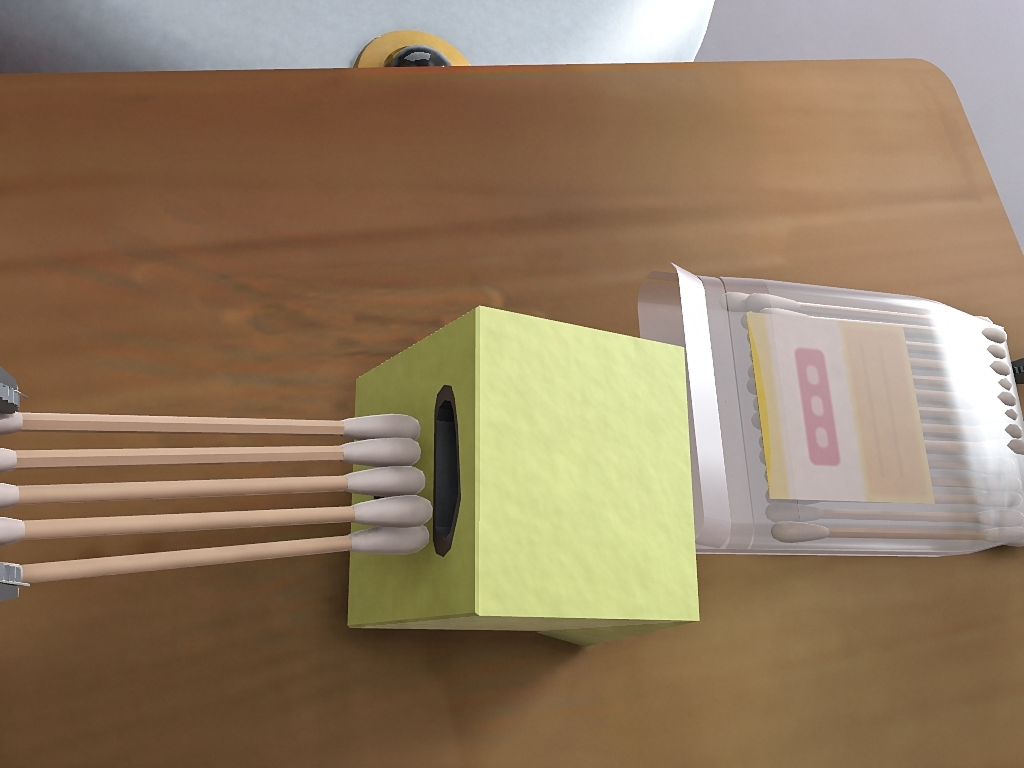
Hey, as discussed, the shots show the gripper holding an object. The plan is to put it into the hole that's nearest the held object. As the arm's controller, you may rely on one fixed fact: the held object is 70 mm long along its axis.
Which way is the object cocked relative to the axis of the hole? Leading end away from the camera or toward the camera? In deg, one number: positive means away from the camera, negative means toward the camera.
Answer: 11

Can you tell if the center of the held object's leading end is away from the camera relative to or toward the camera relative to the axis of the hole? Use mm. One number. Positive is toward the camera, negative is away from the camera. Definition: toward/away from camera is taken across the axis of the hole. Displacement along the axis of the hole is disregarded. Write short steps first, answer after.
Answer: Leading end at x=426, y=480, hole at x=447, y=467
Gap along the axis ≈ 2.8 mm
Pushed straight in, it lands at x=442, y=482
Its miss has a component of 2.5 px away from the camera
Scale that way ≈ 3.13 px/mm
Offset = 2.5 / 3.13 = 0.8 mm
Final answer: -0.8

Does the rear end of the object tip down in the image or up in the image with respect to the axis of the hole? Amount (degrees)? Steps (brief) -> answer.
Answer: Leading end at x=426, y=480
50 mm back along its center line: x=75, y=492
If it were straight, that would be at x=59, y=444
The difference has a component of 43.8 px down in the image
At about 8.55 px/mm, that's 43.8 / 8.55 = 5.1 mm
Its rear end leans asin(5.1 / 50) = 6° that way, so its leading end points up in the image
Final answer: down, 6 deg
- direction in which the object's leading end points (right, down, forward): [0.74, 0.04, 0.67]
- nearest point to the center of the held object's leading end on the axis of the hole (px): x=430, y=465
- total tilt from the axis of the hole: 12 deg
